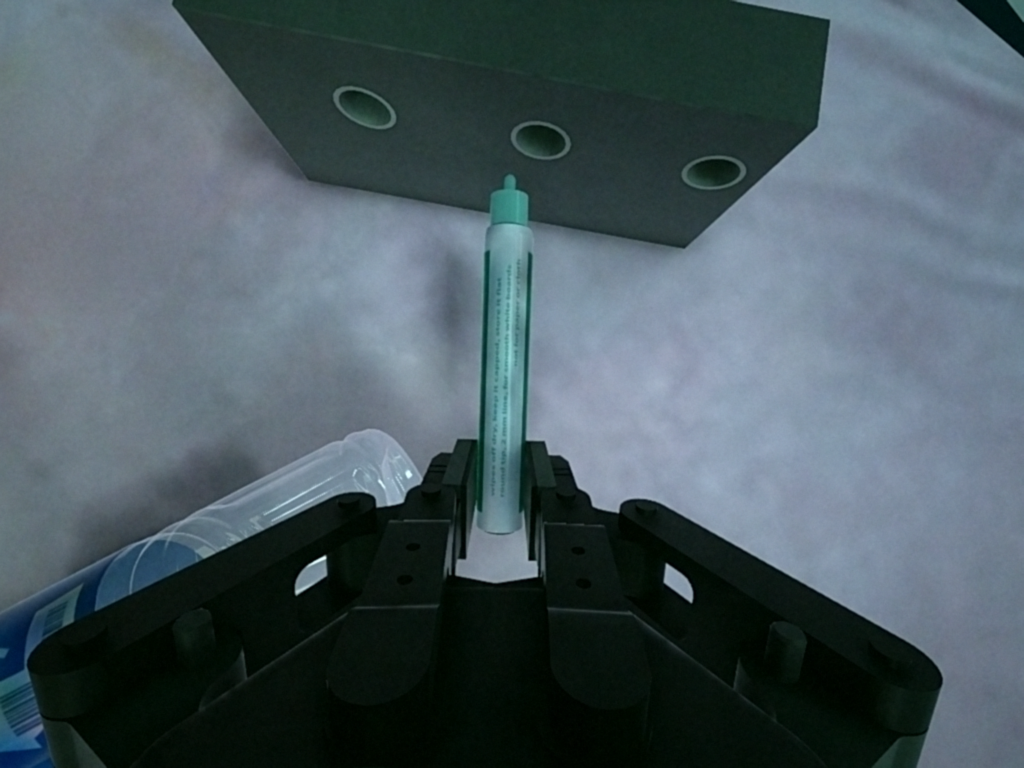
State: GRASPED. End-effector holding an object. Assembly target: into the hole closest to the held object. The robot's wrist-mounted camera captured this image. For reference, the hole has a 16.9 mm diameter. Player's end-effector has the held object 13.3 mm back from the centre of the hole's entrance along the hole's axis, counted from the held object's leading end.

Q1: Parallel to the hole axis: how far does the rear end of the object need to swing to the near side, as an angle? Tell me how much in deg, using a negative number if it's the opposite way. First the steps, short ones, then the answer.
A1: If it were straight, the object would be seen about 61° from end-on
It's seen about 66° from end-on
Its rear end leans 66 - 61 = 5° to the far side, so its leading end points to the near side
=> 5

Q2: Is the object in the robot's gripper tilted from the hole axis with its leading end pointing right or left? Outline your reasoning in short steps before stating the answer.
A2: Leading end at (510, 174)
50 mm back along its center line: (505, 325)
If it were straight, that would be at (484, 320)
The difference has a component of 21.7 px right
At about 3.04 px/mm, that's 21.7 / 3.04 = 7.1 mm
Its rear end leans asin(7.1 / 50) = 8° that way, so its leading end points left
=> left
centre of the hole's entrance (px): (540, 141)
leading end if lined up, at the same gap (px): (534, 178)
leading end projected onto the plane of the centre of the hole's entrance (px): (516, 137)
